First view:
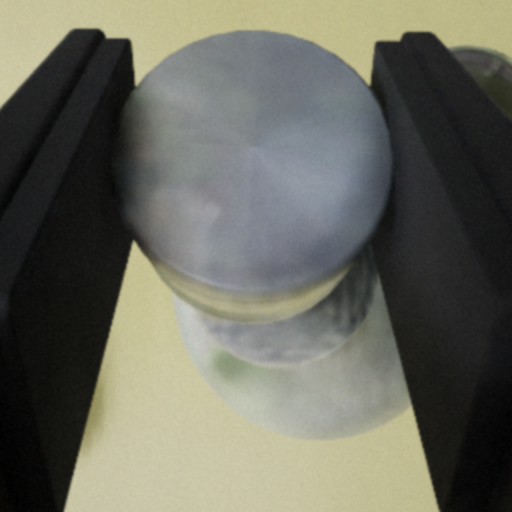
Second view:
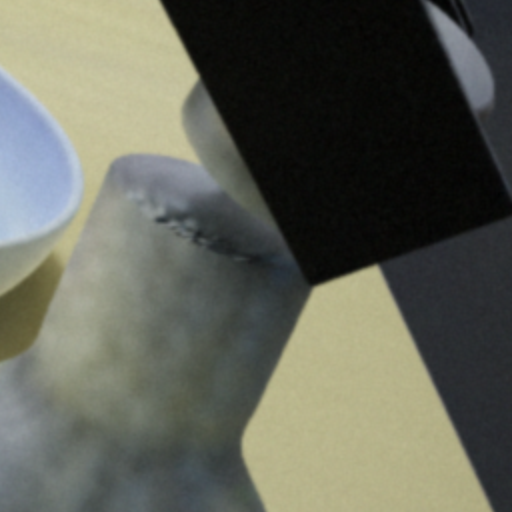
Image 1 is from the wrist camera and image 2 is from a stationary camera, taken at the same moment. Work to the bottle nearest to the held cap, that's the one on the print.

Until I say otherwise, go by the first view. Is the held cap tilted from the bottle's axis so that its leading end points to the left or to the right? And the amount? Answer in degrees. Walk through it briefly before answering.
Leading end at [252, 209]
20 mm back along its center line: [253, 155]
If it were straight, that would be at [217, 179]
The difference has a component of 34.9 px to the right
At about 9.63 px/mm, that's 34.9 / 9.63 = 3.6 mm
Its rear end leans asin(3.6 / 20) = 10° that way, so its leading end points to the left
Final answer: Left, 10 degrees
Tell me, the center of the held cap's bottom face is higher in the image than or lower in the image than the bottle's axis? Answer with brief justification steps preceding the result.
Leading end at [252, 209], bottle at [277, 260]
Gap along the axis ≈ 5.9 mm
Pushed straight on, it lands at [259, 215]
Its miss has a component of 45.4 px toward the top of the picture
Scale that way ≈ 7.34 px/mm
Offset = 45.4 / 7.34 = 6.2 mm
Final answer: Higher
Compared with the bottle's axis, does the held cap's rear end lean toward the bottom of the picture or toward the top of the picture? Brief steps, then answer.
Leading end at [252, 209]
20 mm back along its center line: [253, 155]
If it were straight, that would be at [217, 179]
The difference has a component of 24.0 px toward the top of the picture
At about 9.63 px/mm, that's 24.0 / 9.63 = 2.5 mm
Its rear end leans asin(2.5 / 20) = 7° that way, so its leading end points toward the bottom of the picture
Final answer: Up
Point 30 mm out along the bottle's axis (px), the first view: [233, 236]
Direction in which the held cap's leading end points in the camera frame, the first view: [-0.02, 0.43, 0.90]
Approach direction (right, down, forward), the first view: [0.16, 0.31, 0.94]
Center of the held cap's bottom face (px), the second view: [284, 175]
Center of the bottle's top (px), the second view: [217, 211]
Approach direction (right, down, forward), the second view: [-0.34, 0.86, 0.38]
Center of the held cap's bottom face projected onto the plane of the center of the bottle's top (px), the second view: [264, 219]
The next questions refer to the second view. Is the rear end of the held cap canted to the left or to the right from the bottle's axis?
Right
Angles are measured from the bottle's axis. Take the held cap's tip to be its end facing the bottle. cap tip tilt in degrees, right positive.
-10
